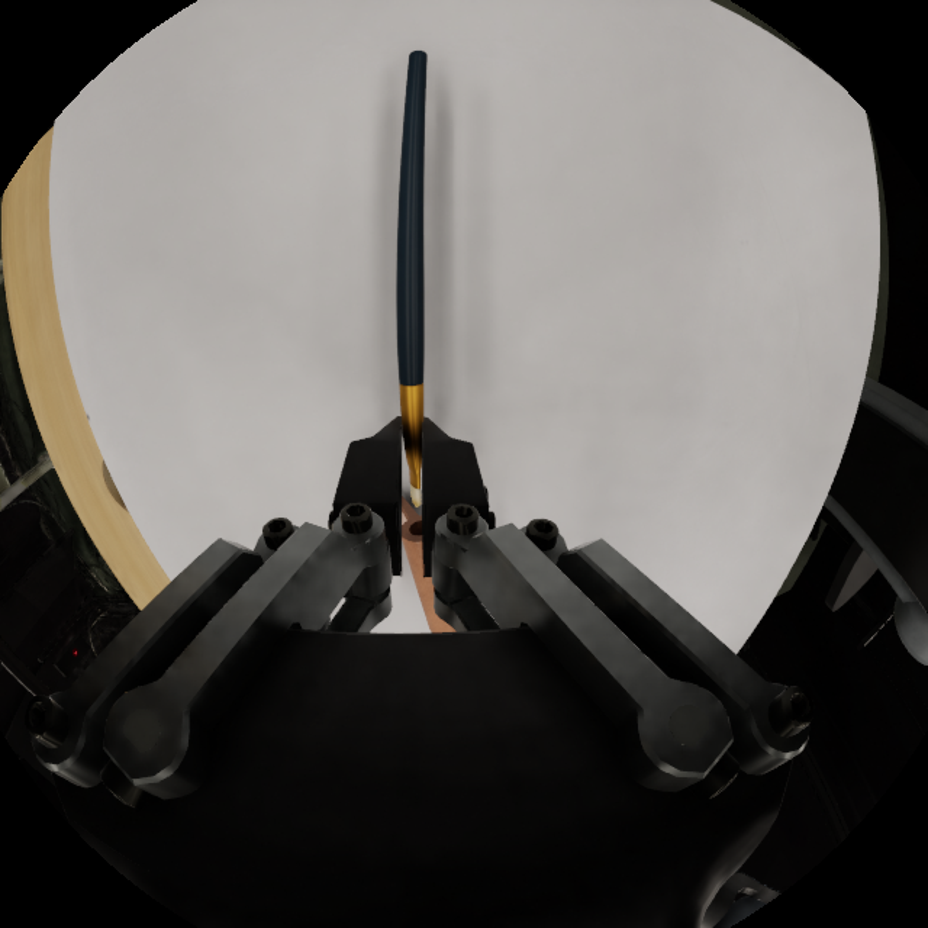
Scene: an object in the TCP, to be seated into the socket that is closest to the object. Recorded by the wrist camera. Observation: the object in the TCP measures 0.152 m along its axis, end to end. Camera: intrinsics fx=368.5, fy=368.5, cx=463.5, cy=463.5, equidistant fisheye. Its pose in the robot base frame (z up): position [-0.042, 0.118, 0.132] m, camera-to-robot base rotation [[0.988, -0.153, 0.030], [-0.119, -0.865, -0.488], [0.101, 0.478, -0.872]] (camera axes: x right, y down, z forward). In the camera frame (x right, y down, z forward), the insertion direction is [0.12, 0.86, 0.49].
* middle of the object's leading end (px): (416, 506)
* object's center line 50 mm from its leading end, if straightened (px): (386, 366)
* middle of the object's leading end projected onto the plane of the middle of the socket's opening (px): (420, 524)

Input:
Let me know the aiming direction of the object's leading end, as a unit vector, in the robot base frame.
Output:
[-0.14, -0.99, 0.02]

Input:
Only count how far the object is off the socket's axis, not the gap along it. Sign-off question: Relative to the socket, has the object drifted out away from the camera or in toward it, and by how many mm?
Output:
Out away from the camera, 2 mm

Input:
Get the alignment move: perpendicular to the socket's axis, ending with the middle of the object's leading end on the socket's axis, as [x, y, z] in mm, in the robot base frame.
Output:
[0.0, 0.0, 1.8]

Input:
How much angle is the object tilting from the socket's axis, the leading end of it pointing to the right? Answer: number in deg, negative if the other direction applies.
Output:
-8

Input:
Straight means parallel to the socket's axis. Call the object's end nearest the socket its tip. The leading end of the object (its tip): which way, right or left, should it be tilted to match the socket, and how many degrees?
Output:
Right, 8°

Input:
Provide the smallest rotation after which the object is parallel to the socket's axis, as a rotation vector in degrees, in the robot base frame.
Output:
[1, 0, 8]

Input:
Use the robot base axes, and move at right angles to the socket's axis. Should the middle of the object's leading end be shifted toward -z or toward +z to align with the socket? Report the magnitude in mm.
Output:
+z, 2 mm
